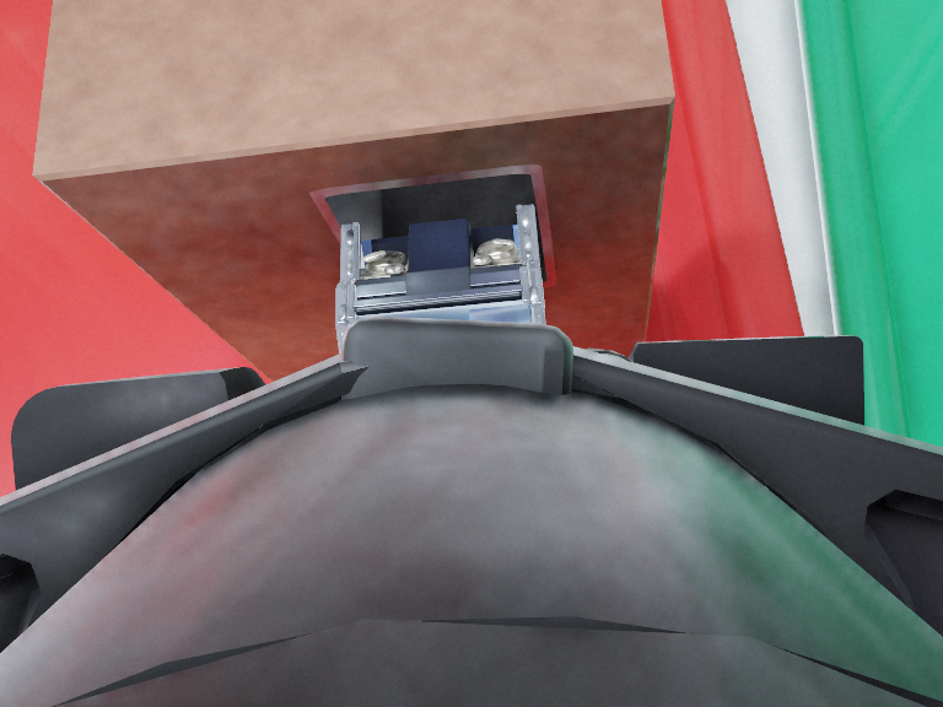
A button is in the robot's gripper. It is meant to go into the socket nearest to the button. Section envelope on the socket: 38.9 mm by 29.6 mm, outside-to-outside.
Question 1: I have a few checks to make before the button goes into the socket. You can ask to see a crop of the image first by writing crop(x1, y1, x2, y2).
crop(250, 0, 660, 410)
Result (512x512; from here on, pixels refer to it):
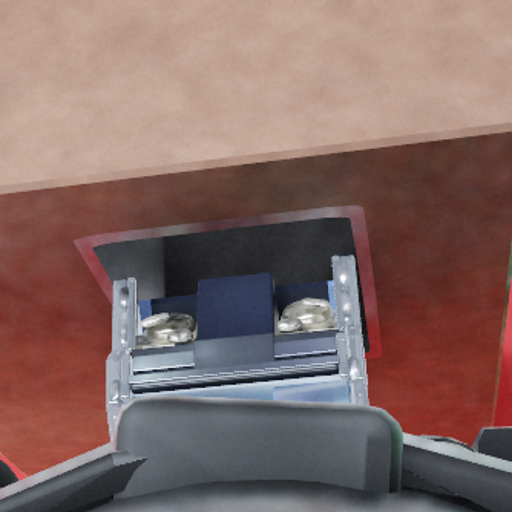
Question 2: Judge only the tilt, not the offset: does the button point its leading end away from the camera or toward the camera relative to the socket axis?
away
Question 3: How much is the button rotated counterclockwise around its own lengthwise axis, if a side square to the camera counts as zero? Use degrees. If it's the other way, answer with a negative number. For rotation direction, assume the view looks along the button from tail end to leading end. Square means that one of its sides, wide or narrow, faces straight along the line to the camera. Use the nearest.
6
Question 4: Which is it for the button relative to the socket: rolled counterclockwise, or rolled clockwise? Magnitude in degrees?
clockwise, 2°
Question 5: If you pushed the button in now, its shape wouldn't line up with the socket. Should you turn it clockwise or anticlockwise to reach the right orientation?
Turn it anticlockwise.
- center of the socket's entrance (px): [246, 305]
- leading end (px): [249, 326]
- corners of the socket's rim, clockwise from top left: [89, 245], [350, 214], [371, 353], [166, 374]
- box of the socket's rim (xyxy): [89, 214, 371, 374]
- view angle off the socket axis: 64°
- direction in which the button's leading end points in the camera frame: [-0.06, -0.92, 0.39]
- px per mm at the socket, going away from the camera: 3.5
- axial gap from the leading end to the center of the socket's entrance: 2.7 mm
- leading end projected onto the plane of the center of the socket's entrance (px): [248, 306]
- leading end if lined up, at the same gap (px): [247, 324]
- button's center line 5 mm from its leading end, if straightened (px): [251, 362]
